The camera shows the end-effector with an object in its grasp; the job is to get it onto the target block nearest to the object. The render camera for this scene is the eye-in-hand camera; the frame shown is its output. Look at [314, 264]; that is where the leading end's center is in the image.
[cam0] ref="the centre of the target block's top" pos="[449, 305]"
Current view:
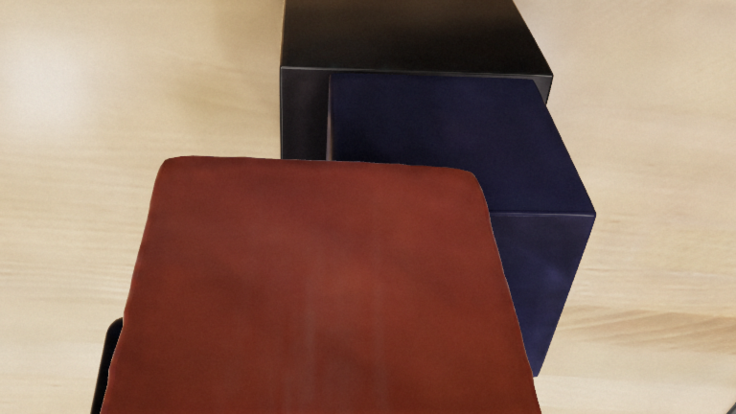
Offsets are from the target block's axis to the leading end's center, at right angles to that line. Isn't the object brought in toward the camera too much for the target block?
Yes

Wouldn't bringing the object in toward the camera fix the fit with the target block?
No

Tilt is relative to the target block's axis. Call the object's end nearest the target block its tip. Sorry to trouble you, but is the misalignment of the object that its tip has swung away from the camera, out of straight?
No

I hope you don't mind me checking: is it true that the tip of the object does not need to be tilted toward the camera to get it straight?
Yes

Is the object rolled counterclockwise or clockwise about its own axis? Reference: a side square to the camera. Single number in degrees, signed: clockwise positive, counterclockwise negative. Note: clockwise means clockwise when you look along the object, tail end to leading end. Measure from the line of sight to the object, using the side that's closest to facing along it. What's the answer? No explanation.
2.9

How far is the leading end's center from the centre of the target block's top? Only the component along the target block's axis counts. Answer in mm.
3.8 mm

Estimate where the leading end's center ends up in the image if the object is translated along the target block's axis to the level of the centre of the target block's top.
[315, 250]

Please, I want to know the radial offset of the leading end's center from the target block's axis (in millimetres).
31.3
